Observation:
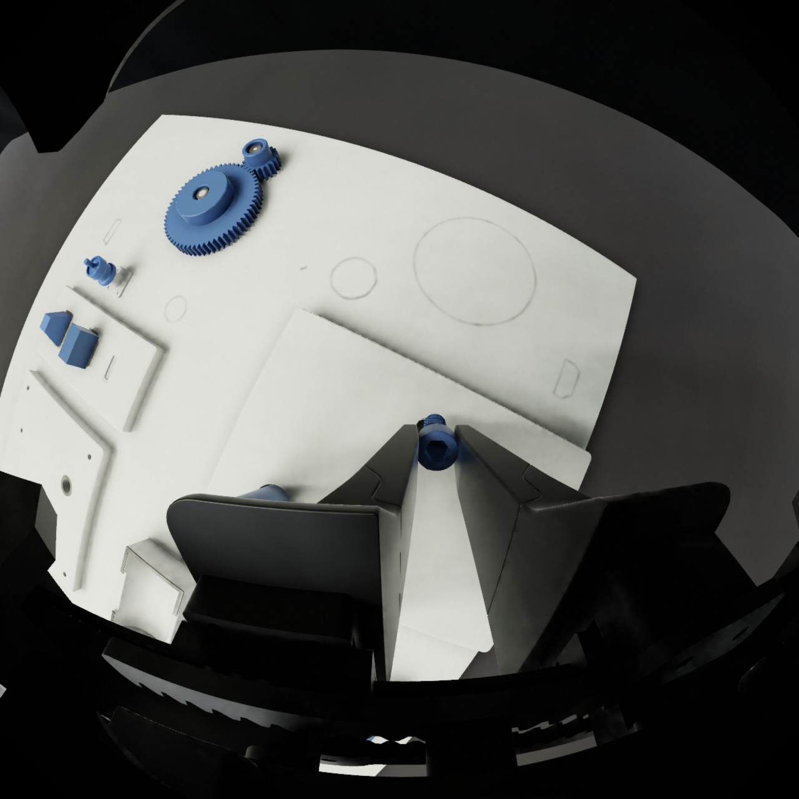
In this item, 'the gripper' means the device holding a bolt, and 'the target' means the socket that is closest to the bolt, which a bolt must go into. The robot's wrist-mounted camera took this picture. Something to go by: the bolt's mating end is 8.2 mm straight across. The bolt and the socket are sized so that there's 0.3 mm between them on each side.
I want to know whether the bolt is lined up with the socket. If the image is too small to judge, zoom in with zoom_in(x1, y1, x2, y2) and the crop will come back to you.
zoom_in(380, 360, 480, 460)
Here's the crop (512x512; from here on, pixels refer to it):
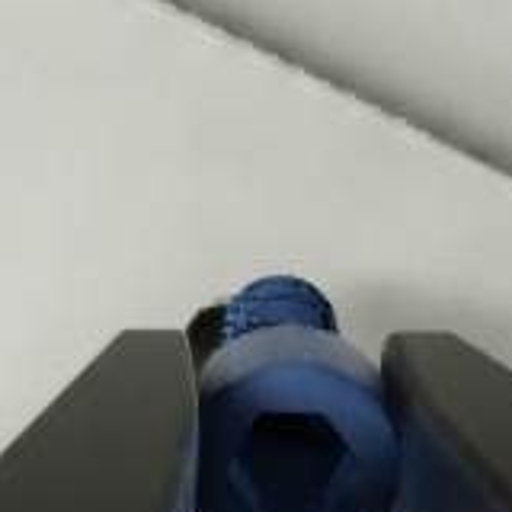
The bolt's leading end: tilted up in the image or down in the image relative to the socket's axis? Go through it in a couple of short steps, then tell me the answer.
Leading end at [279, 327]
20 mm back along its center line: [287, 420]
If it were straight, that would be at [315, 313]
The difference has a component of 106.7 px down in the image
At about 16.37 px/mm, that's 106.7 / 16.37 = 6.5 mm
Its tail end leans asin(6.5 / 20) = 19° that way, so its leading end points up in the image
Answer: Up
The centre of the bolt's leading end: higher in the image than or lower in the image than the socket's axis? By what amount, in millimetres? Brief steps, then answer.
Leading end at [279, 327], socket at [239, 351]
Gap along the axis ≈ 14.7 mm
Pushed straight in, it lands at [258, 335]
Its miss has a component of 15.2 px up in the image
Scale that way ≈ 12.53 px/mm
Offset = 15.2 / 12.53 = 1.2 mm
Answer: Higher, 1.2 mm
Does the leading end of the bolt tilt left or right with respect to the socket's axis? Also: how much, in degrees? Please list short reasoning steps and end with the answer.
Leading end at [279, 327]
20 mm back along its center line: [287, 420]
If it were straight, that would be at [315, 313]
The difference has a component of 25.8 px left
At about 16.24 px/mm, that's 25.8 / 16.24 = 1.6 mm
Its tail end leans asin(1.6 / 20) = 5° that way, so its leading end points right
Answer: Right, 5°
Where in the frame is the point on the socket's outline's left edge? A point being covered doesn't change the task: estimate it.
[183, 351]
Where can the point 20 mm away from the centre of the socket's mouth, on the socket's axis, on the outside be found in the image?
[265, 342]
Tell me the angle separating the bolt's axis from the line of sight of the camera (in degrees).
17°
